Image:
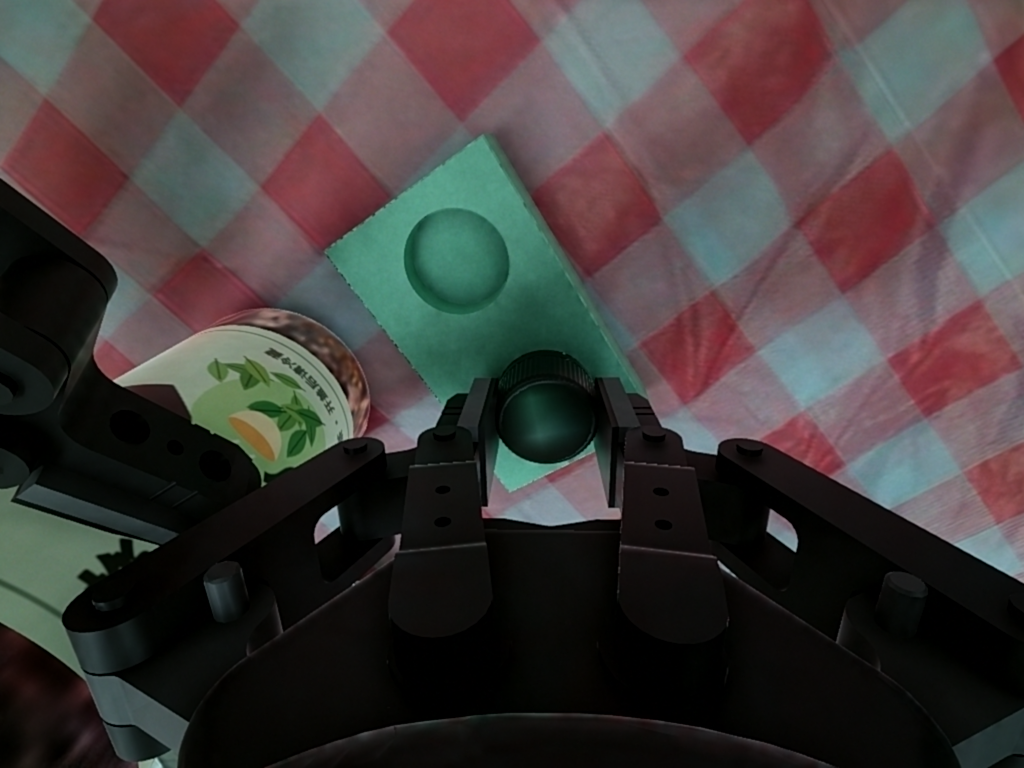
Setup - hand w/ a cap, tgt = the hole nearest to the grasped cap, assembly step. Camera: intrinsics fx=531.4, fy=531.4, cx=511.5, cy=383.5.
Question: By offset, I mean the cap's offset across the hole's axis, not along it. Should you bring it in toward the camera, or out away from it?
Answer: Out away from it
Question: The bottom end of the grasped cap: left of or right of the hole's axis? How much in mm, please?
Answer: 0 mm
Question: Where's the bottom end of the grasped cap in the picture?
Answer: (546, 394)
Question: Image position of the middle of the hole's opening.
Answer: (545, 394)
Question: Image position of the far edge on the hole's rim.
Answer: (544, 436)
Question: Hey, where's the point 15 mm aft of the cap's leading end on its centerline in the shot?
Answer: (546, 419)
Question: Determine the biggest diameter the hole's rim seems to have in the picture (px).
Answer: 97 px
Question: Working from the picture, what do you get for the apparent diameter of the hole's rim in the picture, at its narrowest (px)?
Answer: 86 px
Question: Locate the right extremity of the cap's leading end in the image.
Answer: (594, 396)
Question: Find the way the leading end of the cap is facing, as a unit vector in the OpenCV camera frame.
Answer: [0.05, -0.45, 0.89]
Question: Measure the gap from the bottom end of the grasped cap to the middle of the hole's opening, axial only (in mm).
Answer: 4 mm
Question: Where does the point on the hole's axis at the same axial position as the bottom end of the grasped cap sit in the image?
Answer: (545, 399)
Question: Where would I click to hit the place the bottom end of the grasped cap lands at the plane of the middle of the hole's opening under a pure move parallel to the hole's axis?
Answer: (546, 389)
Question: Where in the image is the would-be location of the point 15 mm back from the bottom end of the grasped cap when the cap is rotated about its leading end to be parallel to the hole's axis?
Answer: (545, 418)
